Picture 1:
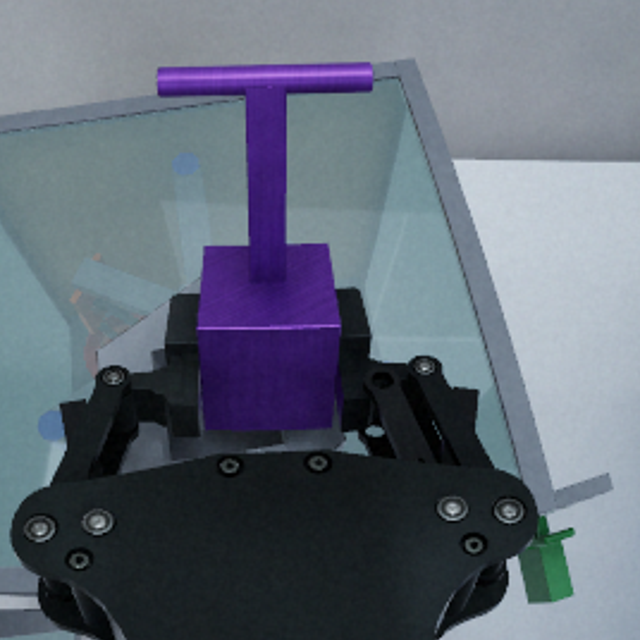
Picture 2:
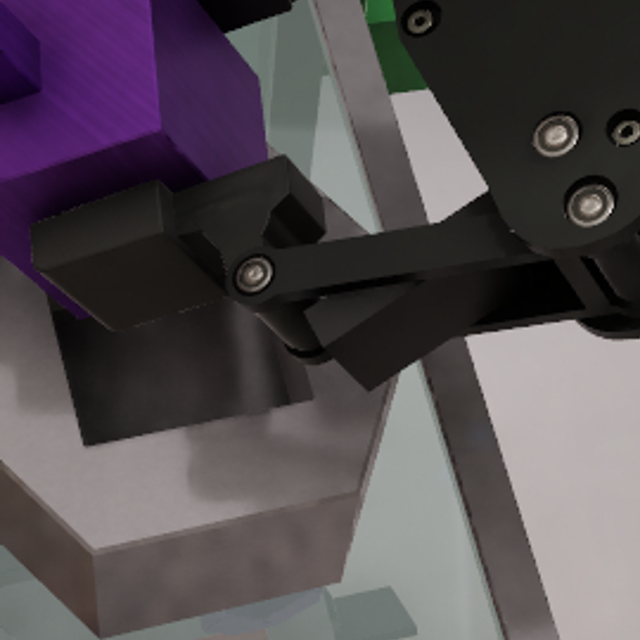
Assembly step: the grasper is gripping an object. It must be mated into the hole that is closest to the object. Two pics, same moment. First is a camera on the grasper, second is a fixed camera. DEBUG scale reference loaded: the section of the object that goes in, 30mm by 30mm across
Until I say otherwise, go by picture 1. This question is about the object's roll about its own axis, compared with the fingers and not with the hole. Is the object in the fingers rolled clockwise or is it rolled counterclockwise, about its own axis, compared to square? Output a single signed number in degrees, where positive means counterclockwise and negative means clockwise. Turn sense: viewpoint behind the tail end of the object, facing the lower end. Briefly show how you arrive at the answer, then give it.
Across its lower end, its midline runs from (207,386) to (327,384)
Square in the fingers, that would run from (207,387) to (327,383)
So it's rolled about 1° clockwise
So: -1

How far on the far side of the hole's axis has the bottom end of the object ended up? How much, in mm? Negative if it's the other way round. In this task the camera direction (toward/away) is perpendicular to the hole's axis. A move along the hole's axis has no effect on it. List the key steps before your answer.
Picture 1: lower end at (267,386), hole at (216,396)
Picture 2: lower end at (170,197), hole at (174,323)
Let g be the gap along the axis, d the offset away from picture 1's camera, and s the offset to the right in picture 1
s ≈ 13.4 mm
In picture 1 it looks -0.9 mm out along the axis: 0.27 g + 0.96 d - 0.12 s = -0.9
In picture 2 it looks 17.5 mm out along the axis: 0.49 g - 0.2 d + 0.85 s = 17.5
Solving: g = 11.5 mm, d = -2.5 mm
So: -2.5

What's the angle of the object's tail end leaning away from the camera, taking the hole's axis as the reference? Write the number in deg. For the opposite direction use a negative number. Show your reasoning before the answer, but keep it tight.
If it were straight, the object would be seen about 16° from end-on
It's seen about 43° from end-on
Its tail end leans 43 - 16 = 27° away from the camera, so its lower end points toward the camera
So: 27

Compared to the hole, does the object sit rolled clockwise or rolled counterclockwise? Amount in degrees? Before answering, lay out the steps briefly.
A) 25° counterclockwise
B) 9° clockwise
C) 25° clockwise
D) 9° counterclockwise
Across its lower end, its midline runs from (207,386) to (327,384)
Matched to the hole, that would run from (207,393) to (326,378)
So it's rolled about 9° clockwise
So: B

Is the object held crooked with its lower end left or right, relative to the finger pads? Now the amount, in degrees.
0°

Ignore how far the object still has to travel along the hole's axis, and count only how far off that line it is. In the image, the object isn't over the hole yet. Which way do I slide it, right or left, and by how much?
Left, 13.4 mm

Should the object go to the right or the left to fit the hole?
It should go to the left.

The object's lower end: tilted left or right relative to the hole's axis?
Left

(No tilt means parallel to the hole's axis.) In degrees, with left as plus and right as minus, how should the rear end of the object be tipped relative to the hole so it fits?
+5°
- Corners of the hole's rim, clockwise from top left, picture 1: (150,350), (265,332), (286,443), (163,462)
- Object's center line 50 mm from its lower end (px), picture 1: (267,224)
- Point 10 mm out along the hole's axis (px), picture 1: (213,386)
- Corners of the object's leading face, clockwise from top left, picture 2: (67,140), (259,77), (280,258), (78,321)
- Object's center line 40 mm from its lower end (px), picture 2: (14,38)
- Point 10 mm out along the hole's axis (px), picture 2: (174,288)
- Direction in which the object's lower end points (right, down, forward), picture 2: [0.27, 0.39, 0.88]
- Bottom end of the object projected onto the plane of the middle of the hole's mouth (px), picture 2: (170,240)
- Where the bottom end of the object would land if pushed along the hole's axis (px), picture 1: (267,397)
